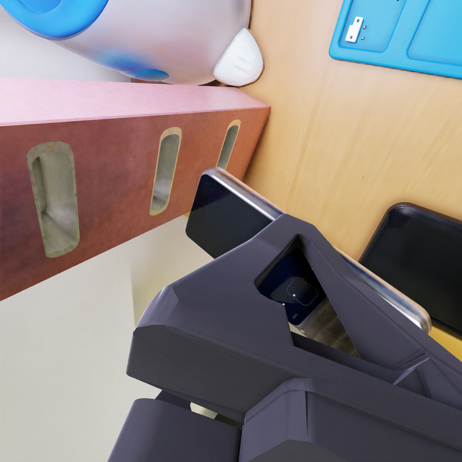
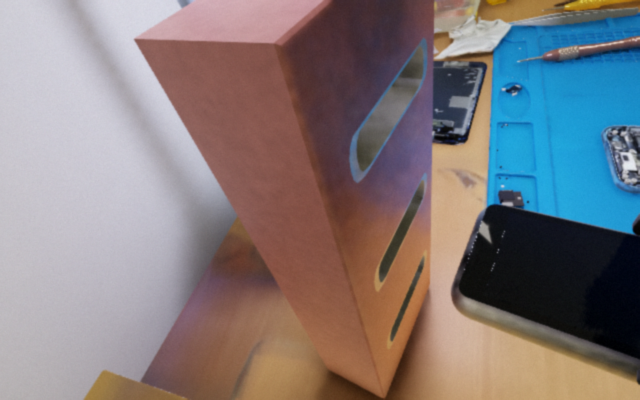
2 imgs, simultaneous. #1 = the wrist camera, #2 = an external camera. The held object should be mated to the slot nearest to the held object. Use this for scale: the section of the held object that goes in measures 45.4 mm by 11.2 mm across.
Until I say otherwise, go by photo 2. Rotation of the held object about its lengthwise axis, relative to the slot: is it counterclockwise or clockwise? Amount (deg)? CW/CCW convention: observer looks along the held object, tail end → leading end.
clockwise, 0.2 degrees
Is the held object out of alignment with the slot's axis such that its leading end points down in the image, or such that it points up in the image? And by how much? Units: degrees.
up, 0.4 degrees
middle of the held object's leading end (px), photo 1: (196, 199)
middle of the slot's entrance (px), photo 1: (164, 175)
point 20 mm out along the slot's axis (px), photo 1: (191, 195)
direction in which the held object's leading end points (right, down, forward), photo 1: [-0.76, -0.59, 0.29]
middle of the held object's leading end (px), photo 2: (464, 250)
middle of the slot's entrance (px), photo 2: (403, 228)
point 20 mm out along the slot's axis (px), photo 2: (458, 243)
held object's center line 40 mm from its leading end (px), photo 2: (605, 292)
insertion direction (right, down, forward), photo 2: [-0.85, -0.23, 0.47]
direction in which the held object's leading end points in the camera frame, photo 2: [-0.84, -0.24, 0.49]
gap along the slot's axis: 23 mm
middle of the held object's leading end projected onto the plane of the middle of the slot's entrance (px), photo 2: (402, 232)
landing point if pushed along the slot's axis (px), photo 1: (166, 177)
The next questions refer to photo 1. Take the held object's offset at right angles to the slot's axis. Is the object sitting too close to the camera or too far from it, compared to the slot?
Too far
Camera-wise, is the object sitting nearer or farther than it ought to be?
farther
